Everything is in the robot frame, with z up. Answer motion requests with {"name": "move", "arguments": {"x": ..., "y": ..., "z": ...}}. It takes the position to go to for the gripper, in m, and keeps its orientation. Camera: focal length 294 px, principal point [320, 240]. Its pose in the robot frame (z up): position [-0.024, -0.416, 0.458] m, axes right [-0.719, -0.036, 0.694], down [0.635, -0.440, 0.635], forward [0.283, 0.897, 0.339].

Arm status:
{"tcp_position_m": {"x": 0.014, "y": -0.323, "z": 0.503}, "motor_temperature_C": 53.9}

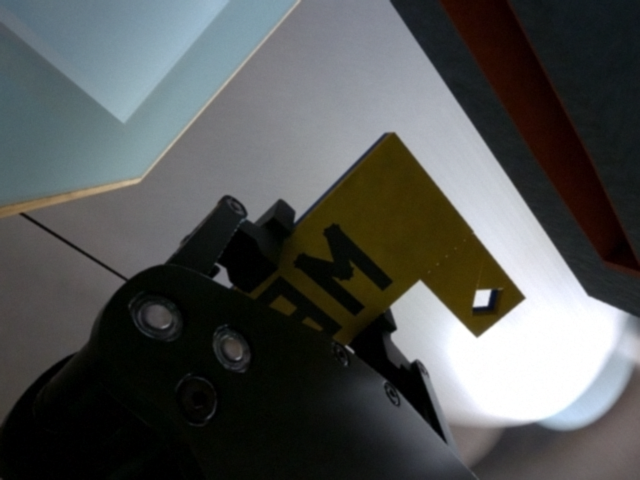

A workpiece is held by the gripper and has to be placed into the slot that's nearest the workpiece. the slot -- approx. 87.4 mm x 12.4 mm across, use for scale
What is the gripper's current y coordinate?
-0.323
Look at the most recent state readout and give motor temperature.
53.9 C
